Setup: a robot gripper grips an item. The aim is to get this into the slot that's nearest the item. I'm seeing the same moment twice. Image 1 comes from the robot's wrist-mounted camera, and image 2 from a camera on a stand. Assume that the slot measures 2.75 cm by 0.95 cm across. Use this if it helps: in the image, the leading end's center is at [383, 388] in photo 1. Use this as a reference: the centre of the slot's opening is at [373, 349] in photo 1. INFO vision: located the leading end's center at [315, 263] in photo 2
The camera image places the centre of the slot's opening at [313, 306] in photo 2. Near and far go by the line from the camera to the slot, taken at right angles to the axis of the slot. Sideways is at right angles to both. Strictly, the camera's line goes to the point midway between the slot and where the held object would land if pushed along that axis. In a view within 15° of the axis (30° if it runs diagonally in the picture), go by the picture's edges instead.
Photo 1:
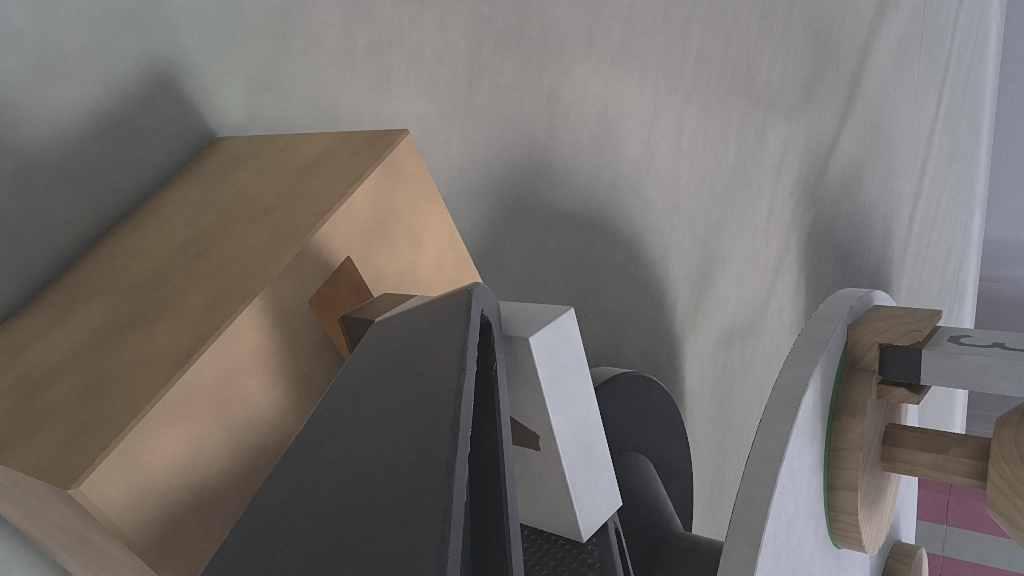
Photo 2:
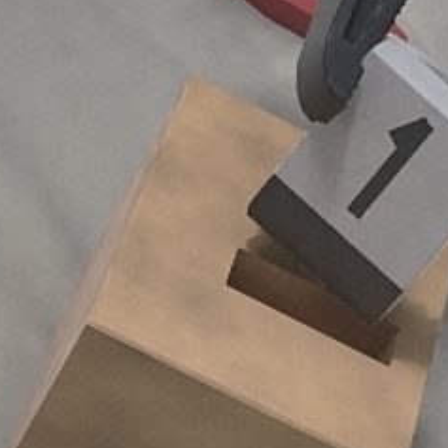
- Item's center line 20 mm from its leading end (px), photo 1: [484, 408]
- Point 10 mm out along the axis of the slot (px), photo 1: [426, 357]
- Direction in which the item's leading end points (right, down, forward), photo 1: [-0.72, -0.04, 0.69]
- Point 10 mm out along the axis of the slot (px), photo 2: [342, 261]
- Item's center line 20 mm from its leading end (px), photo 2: [390, 172]
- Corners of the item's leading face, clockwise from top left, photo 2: [241, 214], [262, 197], [388, 312], [369, 330]
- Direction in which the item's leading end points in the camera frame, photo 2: [-0.55, 0.68, 0.49]
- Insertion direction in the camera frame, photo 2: [-0.42, 0.70, 0.58]
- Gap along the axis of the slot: 3.9 mm
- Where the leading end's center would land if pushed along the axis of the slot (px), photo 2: [304, 280]
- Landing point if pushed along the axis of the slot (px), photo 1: [363, 384]
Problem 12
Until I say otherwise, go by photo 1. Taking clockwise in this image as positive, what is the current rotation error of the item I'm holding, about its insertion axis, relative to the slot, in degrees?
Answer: +18°
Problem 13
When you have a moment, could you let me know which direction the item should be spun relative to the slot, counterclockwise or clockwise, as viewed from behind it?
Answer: Counterclockwise
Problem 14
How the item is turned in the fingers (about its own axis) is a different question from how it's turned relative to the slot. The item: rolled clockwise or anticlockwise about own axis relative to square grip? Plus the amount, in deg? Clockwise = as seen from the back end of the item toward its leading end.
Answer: 17 degrees clockwise
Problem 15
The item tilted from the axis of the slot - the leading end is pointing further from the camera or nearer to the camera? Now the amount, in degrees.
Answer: 9 degrees further
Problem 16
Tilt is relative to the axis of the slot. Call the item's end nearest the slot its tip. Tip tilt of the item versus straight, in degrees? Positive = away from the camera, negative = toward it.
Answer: +9°
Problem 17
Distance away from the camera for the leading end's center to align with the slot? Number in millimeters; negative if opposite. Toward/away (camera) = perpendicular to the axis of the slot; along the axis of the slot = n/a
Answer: 0.7
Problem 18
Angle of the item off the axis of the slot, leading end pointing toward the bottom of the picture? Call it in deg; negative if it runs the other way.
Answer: 0
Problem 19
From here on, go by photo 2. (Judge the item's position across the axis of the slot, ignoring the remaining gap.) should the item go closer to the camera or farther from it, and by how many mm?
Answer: closer to the camera, 4.1 mm
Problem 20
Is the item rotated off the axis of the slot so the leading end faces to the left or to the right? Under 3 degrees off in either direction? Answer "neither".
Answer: Left
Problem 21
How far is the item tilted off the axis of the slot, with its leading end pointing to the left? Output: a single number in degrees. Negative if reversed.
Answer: 6
